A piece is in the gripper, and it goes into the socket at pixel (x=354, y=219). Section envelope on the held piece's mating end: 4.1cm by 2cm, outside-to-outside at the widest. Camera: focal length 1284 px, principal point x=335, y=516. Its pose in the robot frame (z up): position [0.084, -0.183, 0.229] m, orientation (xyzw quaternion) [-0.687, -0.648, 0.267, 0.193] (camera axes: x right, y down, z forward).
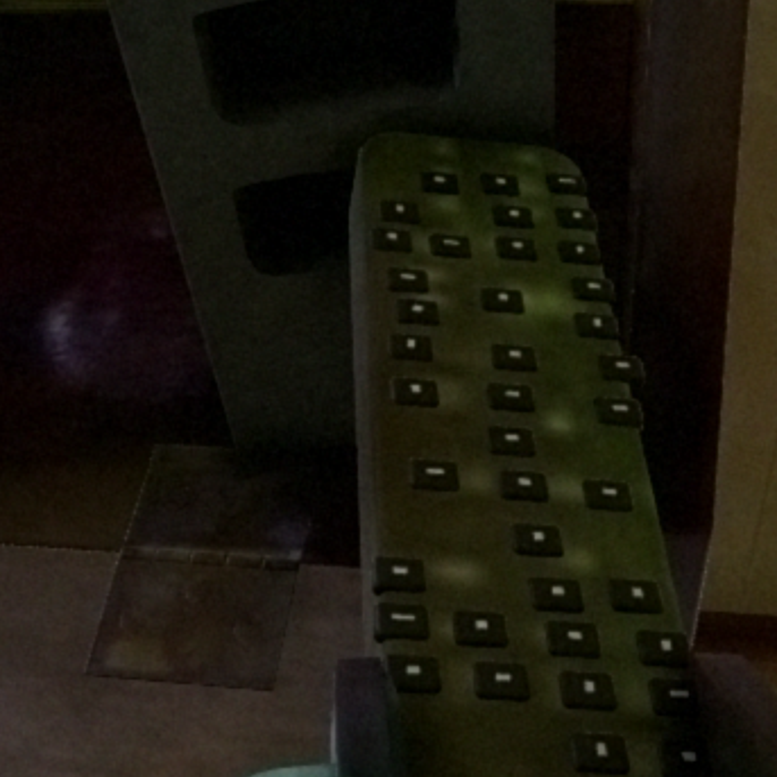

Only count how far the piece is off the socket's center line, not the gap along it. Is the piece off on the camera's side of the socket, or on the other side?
the camera's side

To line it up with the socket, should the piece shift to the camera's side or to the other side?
the other side

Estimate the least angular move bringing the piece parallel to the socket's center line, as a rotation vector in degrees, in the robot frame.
[0, 1, 0]

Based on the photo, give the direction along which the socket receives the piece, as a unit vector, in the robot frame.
[-1.00, 0.00, 0.00]

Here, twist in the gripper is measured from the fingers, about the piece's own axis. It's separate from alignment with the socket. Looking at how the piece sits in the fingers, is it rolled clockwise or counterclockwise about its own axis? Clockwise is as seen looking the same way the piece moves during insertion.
clockwise

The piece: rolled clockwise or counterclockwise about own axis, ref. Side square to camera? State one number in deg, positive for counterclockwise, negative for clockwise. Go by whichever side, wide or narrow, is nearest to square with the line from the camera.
-18

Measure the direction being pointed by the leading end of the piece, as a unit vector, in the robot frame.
[-1.00, 0.00, -0.02]

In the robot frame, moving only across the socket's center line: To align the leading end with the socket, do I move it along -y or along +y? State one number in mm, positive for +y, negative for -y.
-20.7

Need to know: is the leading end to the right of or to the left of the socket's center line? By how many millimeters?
right, 20.6 mm

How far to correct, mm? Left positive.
20.6 mm

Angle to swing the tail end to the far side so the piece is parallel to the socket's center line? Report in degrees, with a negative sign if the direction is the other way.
+1

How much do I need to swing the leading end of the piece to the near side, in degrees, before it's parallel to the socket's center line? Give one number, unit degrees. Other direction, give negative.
+1

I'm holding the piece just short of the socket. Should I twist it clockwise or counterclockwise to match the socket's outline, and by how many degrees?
Counterclockwise, 15 degrees.

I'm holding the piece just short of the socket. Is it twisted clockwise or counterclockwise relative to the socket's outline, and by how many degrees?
Clockwise, 15 degrees.

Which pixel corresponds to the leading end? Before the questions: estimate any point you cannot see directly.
x=459, y=176

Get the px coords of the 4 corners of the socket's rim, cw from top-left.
x=229, y=183, x=467, y=155, x=473, y=254, x=252, y=279

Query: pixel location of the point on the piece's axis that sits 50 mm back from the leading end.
x=483, y=363

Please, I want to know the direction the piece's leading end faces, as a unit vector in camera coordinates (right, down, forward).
[-0.02, -0.78, 0.63]

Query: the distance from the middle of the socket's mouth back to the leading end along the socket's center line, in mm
2.1 mm

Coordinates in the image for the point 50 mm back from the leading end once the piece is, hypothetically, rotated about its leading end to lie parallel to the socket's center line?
x=483, y=366

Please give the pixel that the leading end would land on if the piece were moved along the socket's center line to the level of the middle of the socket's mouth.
x=458, y=169

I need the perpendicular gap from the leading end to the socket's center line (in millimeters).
22.7 mm
